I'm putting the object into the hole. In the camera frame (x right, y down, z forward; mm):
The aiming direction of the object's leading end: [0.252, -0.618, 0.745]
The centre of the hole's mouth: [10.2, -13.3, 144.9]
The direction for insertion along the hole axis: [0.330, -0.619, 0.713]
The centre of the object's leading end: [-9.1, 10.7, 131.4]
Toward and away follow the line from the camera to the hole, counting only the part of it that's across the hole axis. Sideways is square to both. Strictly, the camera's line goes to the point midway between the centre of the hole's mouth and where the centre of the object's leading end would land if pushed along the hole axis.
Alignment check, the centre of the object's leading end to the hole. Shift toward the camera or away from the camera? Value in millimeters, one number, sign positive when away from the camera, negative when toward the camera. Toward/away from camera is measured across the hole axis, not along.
-12.1

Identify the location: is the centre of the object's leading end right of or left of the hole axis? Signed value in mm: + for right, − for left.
-5.7

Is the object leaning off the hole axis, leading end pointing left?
yes

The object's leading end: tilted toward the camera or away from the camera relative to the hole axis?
away
